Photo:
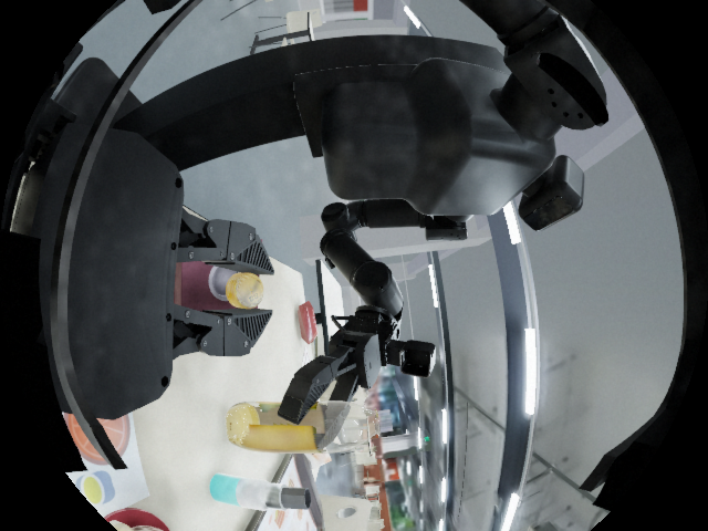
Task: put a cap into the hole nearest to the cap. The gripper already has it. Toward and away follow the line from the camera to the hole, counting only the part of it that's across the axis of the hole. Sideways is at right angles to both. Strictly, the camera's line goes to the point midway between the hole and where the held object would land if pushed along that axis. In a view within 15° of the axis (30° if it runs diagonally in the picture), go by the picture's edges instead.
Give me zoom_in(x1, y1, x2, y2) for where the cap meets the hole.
zoom_in(160, 230, 280, 350)
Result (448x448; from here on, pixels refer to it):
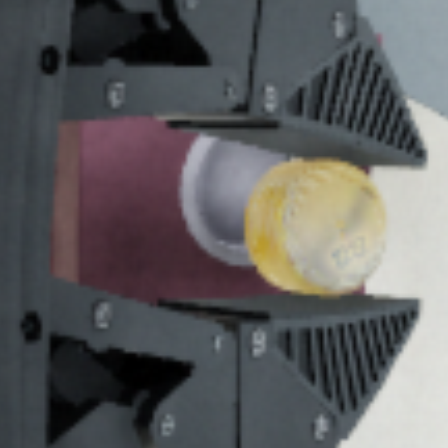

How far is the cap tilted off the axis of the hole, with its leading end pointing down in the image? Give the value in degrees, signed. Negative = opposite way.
10

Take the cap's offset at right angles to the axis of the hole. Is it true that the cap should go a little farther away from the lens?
No

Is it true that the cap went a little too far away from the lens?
Yes

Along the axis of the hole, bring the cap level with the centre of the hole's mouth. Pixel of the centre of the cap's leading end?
(258, 207)

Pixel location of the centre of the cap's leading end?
(299, 225)

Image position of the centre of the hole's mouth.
(253, 187)

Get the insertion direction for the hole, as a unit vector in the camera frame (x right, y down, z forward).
[-0.80, -0.11, 0.59]

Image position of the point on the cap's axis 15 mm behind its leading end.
(334, 228)

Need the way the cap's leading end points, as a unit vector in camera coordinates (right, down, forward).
[-0.85, 0.04, 0.53]
